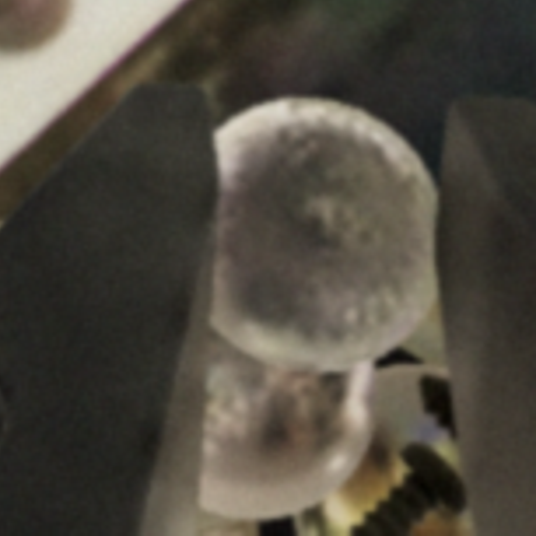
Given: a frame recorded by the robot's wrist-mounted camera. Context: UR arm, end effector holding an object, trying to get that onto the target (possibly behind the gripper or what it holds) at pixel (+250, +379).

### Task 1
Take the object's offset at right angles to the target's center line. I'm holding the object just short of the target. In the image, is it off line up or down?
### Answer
up

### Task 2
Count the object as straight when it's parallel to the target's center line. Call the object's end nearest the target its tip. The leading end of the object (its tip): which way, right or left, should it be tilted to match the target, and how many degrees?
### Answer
Right, 4°

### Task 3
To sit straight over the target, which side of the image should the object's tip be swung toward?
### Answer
Right

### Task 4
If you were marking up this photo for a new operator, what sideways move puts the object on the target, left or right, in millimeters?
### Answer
Left, 3.4 mm

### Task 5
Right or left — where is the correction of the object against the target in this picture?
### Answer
Left

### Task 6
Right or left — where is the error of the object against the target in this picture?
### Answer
Right
